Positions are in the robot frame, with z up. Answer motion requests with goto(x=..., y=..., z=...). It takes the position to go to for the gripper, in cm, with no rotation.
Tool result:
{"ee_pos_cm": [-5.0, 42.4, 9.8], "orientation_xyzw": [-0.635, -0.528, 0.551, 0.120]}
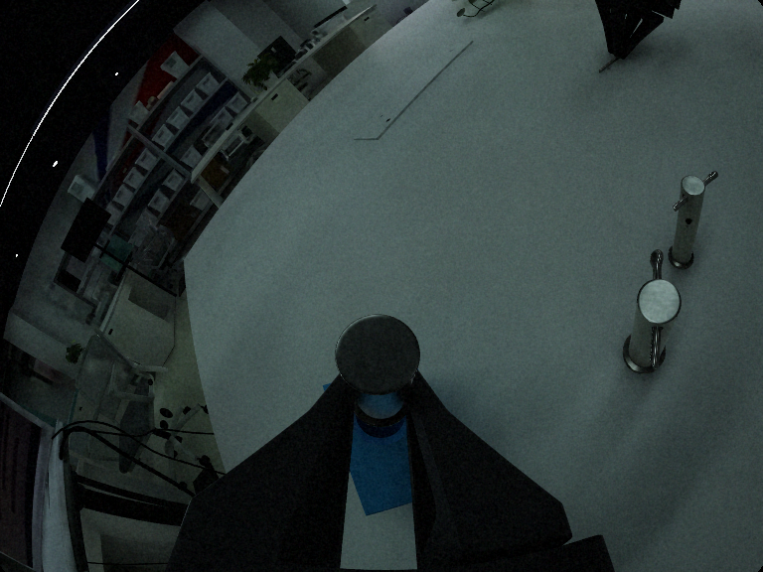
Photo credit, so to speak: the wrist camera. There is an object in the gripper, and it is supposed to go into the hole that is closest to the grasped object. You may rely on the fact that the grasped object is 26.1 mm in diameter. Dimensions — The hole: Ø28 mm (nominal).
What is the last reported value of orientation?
[-0.635, -0.528, 0.551, 0.120]
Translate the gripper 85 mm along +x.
goto(x=3.5, y=42.4, z=9.8)
